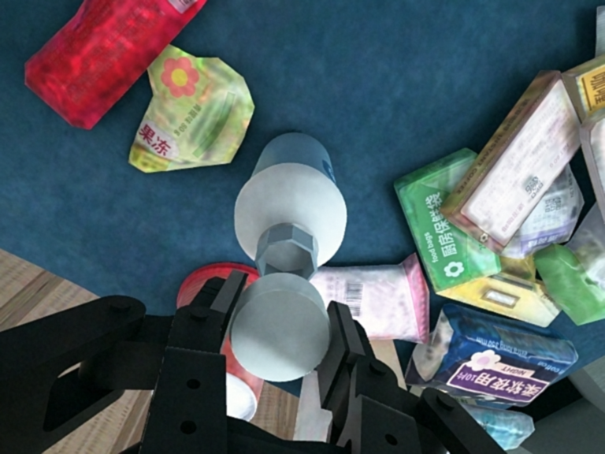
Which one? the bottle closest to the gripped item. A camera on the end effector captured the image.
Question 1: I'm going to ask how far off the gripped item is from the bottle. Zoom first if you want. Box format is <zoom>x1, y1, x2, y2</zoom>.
<zoom>170, 210, 340, 380</zoom>
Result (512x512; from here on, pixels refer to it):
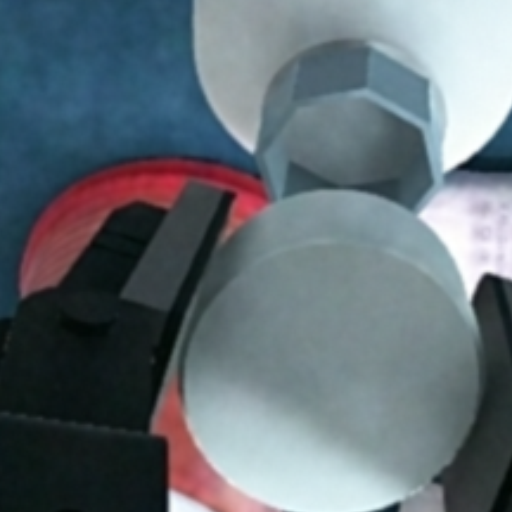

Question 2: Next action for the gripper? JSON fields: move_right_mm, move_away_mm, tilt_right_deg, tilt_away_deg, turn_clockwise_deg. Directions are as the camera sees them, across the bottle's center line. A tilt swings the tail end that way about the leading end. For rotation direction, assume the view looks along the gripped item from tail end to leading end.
{"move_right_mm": 0.3, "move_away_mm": -2.9, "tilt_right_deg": -2, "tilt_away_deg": 19, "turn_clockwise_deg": 0}
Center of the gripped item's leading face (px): [333, 319]
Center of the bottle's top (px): [349, 169]
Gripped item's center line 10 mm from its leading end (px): [333, 354]
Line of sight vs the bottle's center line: 35°
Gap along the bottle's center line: 30.2 mm
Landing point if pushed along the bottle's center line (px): [346, 184]
